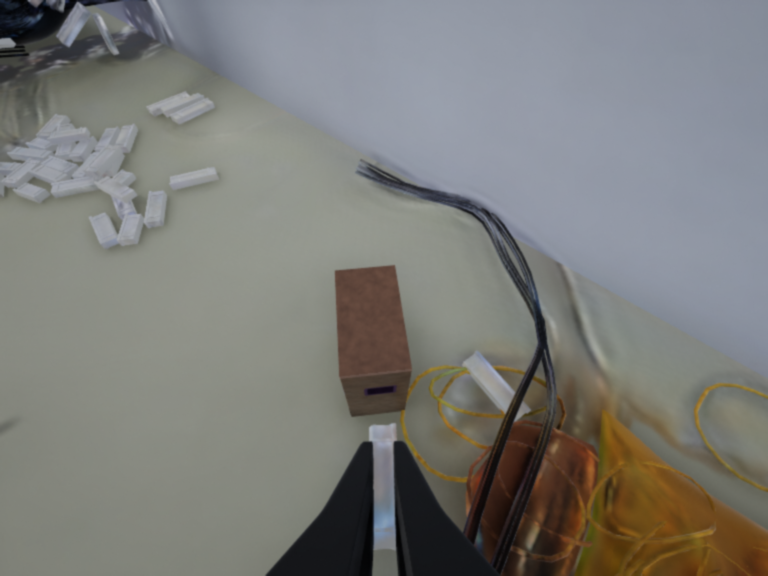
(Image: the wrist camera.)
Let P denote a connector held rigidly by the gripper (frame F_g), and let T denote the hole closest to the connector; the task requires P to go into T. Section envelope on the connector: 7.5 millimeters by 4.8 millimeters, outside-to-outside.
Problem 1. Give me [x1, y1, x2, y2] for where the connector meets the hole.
[240, 320, 460, 540]
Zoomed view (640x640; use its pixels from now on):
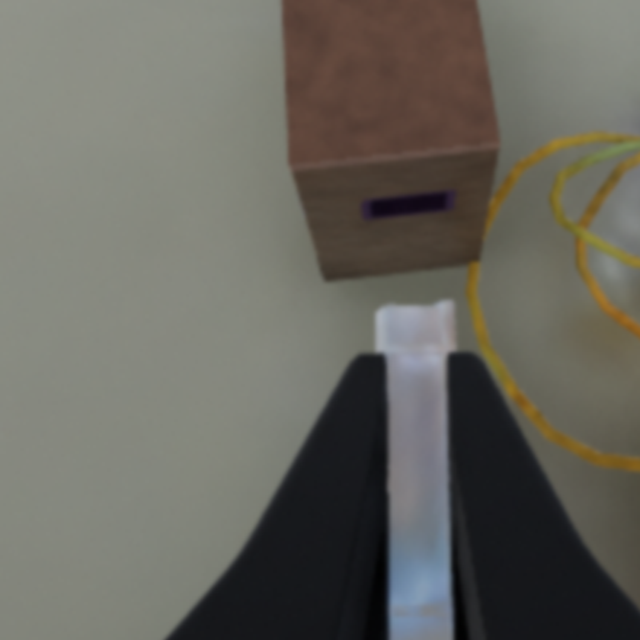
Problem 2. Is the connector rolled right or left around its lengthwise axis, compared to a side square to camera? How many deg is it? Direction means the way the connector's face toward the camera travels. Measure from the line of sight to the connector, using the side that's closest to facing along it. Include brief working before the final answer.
Across its leading end, its midline runs from (380, 301) to (448, 303)
Square to the camera, that would run from (379, 303) to (449, 302)
So it's rolled about 16° right
Answer: 16 degrees right
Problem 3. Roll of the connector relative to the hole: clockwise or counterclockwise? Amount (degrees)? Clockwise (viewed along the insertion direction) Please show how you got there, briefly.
Across its leading end, its midline runs from (380, 301) to (448, 303)
Matched to the hole, that would run from (379, 303) to (449, 302)
So it's rolled about 16° clockwise
Answer: 16 degrees clockwise
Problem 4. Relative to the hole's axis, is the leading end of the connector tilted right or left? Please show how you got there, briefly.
Leading end at (414, 302)
20 mm back along its center line: (418, 520)
If it were straight, that would be at (437, 518)
The difference has a component of 19.7 px left
At about 10.34 px/mm, that's 19.7 / 10.34 = 1.9 mm
Its rear end leans asin(1.9 / 20) = 5° that way, so its leading end points right
Answer: Right
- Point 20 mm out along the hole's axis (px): (429, 398)
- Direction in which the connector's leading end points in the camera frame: [-0.02, -0.87, 0.50]
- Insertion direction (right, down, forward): [-0.11, -0.82, 0.56]
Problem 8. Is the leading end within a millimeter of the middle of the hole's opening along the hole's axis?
No
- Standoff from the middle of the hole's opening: 10.5 mm
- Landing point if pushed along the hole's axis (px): (404, 206)
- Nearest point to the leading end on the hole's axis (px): (418, 302)
